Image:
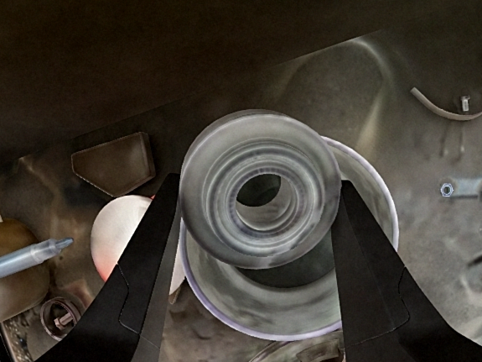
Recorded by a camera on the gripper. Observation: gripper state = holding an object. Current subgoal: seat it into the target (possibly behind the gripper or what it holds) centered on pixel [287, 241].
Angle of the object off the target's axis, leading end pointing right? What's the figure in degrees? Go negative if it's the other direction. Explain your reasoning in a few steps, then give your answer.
Leading end at (255, 182)
20 mm back along its center line: (265, 202)
If it were straight, that would be at (249, 183)
The difference has a component of 16.0 px right
At about 3.54 px/mm, that's 16.0 / 3.54 = 4.5 mm
Its tail end leans asin(4.5 / 20) = 13° that way, so its leading end points left
=> -13
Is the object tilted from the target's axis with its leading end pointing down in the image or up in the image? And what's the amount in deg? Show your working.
Leading end at (255, 182)
20 mm back along its center line: (265, 202)
If it were straight, that would be at (249, 183)
The difference has a component of 18.9 px down in the image
At about 3.51 px/mm, that's 18.9 / 3.51 = 5.4 mm
Its tail end leans asin(5.4 / 20) = 16° that way, so its leading end points up in the image
=> Up, 16°
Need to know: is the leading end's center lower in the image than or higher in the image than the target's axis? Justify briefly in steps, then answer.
Leading end at (255, 182), target at (287, 241)
Gap along the axis ≈ 20.0 mm
Pushed straight in, it lands at (259, 181)
Its miss has a component of 60.2 px up in the image
Scale that way ≈ 2.55 px/mm
Offset = 60.2 / 2.55 = 23.6 mm
=> Higher
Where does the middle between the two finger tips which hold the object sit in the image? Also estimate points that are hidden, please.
(253, 185)
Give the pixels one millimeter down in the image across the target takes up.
2.5
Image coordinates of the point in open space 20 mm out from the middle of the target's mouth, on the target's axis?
(287, 251)
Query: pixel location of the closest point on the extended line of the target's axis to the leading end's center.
(287, 251)
